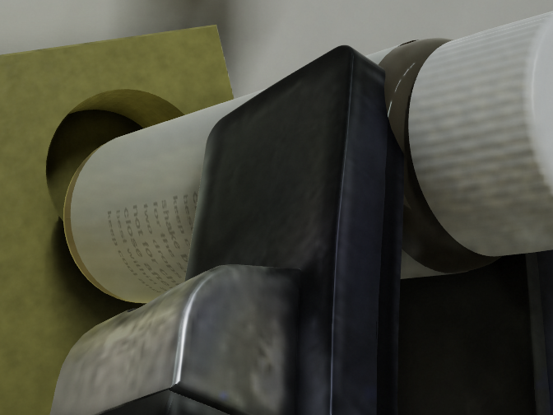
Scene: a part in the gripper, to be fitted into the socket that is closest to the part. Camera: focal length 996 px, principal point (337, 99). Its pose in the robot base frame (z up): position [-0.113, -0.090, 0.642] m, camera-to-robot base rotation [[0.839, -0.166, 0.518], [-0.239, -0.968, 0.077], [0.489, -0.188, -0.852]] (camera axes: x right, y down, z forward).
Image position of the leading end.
(133, 219)
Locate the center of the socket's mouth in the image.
(130, 170)
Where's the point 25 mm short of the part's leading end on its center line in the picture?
(239, 197)
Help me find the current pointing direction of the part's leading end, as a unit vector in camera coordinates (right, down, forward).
[-0.68, 0.20, 0.71]
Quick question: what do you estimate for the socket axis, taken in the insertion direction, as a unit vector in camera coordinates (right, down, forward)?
[-0.49, 0.19, 0.85]
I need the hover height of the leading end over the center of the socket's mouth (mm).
4.6
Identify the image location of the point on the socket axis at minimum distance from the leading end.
(140, 166)
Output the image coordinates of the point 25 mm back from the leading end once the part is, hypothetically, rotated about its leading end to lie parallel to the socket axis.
(198, 202)
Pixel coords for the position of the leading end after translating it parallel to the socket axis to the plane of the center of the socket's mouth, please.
(123, 222)
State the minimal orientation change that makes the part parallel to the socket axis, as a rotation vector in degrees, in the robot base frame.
[-1, -13, 0]
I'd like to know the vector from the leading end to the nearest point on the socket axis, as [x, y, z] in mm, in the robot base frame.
[2.7, 7.2, 0.0]
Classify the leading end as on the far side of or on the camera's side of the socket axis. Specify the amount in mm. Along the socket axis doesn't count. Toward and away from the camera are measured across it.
3.4 mm to the camera's side
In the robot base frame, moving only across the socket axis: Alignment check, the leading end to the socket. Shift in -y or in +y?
+y
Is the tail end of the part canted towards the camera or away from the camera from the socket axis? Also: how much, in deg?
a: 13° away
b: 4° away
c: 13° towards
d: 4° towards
a
